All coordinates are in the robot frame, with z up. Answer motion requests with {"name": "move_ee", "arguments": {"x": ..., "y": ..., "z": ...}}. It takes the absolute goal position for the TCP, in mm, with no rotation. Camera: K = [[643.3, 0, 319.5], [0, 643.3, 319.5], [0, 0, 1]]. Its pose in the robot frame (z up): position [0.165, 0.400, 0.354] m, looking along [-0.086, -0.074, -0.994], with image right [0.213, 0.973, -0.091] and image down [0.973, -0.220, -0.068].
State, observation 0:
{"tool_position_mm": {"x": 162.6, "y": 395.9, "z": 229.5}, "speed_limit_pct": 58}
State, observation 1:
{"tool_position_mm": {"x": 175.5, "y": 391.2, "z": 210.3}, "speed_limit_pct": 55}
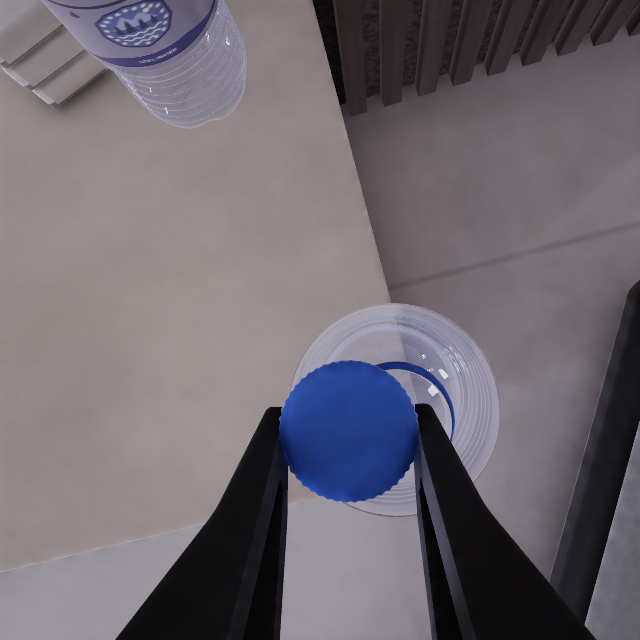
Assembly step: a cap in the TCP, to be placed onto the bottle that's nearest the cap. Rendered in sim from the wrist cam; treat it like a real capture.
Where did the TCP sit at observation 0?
{"x": 162.6, "y": 395.9, "z": 229.5}

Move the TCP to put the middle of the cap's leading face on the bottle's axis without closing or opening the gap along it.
{"name": "move_ee", "arguments": {"x": 178.0, "y": 401.8, "z": 210.3}}
